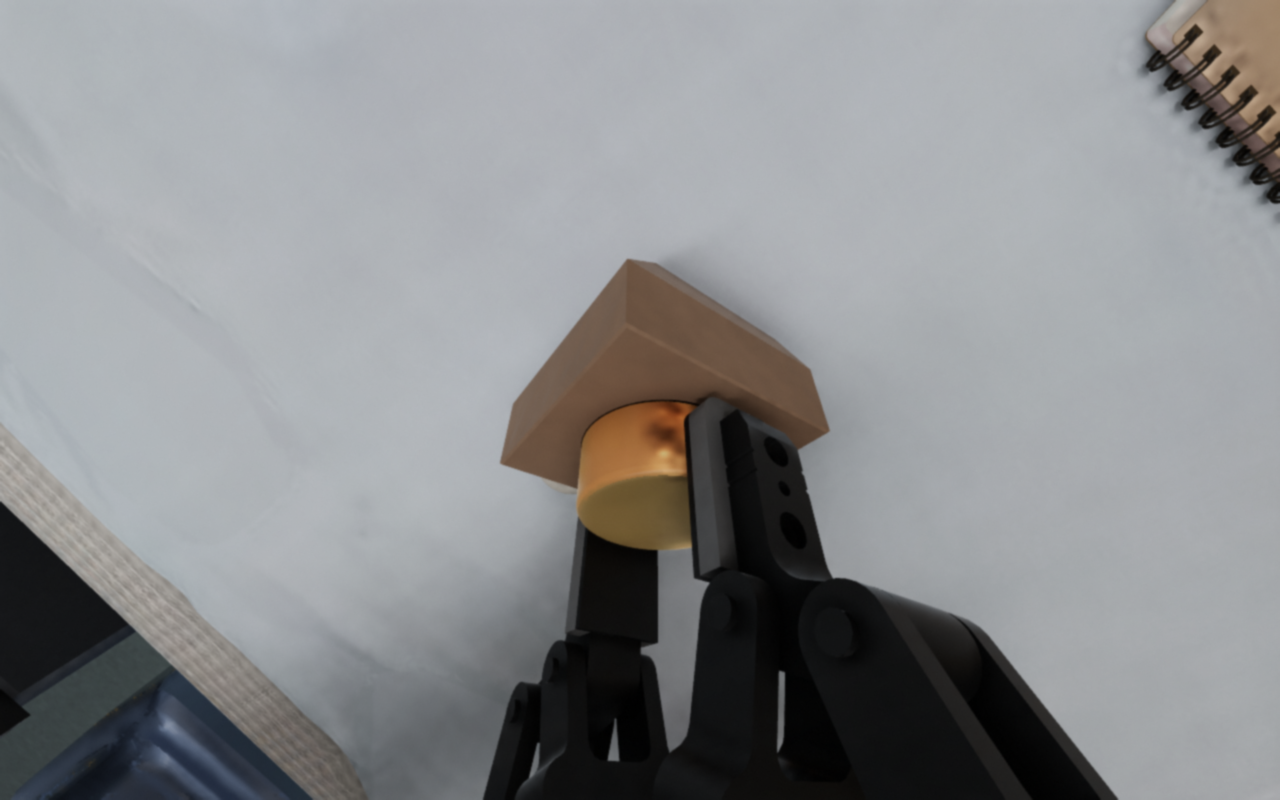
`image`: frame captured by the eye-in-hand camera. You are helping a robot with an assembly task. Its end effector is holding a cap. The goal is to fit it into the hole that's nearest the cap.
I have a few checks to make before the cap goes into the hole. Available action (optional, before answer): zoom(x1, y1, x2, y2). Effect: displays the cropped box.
zoom(520, 350, 790, 620)
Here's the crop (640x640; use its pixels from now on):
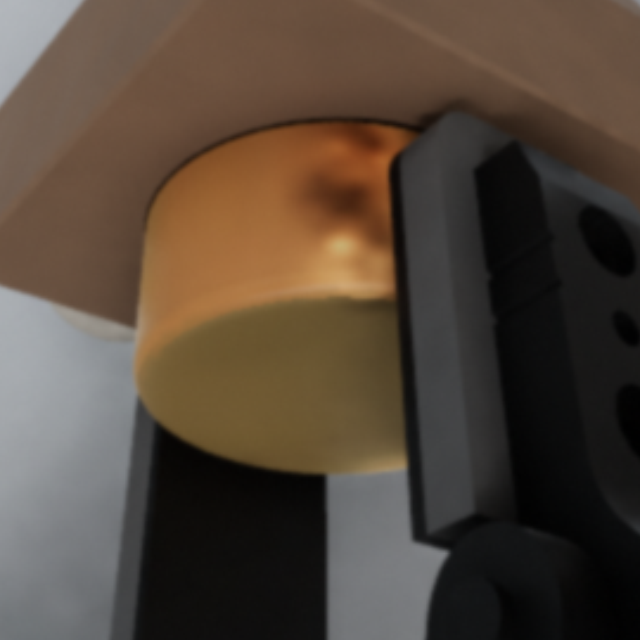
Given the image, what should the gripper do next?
It's lined up and straight, so slide it straight in.
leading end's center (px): (334, 239)
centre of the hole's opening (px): (333, 237)
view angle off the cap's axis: 56 degrees
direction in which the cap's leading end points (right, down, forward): [0.02, -0.76, 0.65]
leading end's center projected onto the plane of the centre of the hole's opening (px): (333, 236)
